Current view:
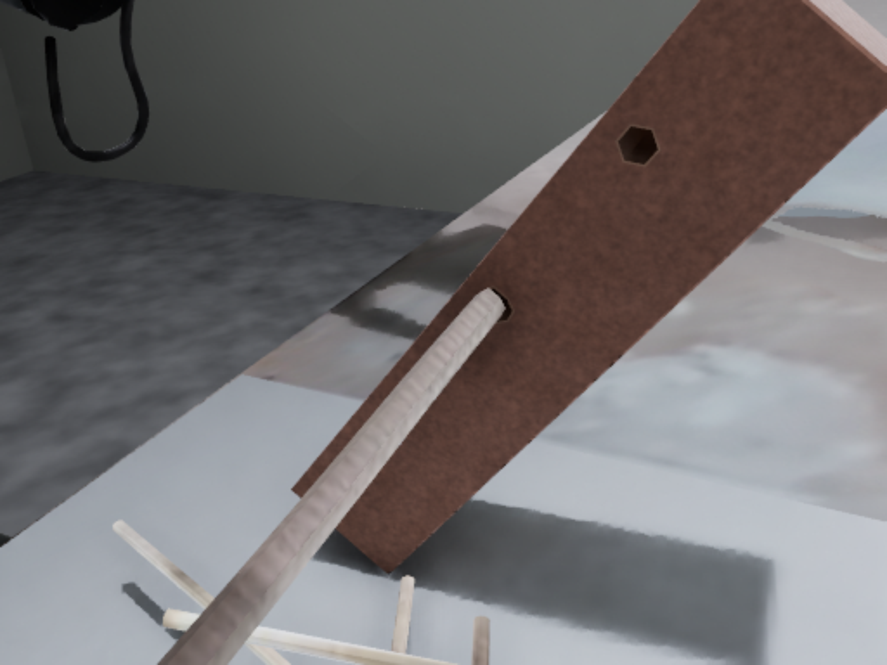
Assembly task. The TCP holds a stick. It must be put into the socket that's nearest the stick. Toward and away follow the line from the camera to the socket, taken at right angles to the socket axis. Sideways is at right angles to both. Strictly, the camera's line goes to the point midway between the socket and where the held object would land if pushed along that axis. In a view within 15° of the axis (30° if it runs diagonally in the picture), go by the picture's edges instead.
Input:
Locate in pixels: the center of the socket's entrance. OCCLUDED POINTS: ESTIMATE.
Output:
(493,308)
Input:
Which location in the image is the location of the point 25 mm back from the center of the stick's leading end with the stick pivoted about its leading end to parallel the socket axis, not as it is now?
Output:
(441,361)
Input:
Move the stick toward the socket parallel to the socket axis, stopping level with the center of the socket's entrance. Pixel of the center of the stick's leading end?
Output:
(497,295)
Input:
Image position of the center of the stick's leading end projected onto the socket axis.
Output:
(485,318)
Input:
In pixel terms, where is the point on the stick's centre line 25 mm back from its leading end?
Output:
(441,362)
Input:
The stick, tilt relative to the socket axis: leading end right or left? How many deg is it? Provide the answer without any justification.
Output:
0°
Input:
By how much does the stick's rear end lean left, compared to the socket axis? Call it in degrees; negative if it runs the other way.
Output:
0
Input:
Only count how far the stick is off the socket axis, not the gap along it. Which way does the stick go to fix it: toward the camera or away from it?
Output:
Away from the camera, 3 mm.
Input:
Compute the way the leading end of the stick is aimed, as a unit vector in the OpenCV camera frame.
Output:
[0.38, -0.42, 0.82]
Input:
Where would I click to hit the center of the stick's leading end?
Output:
(488,305)
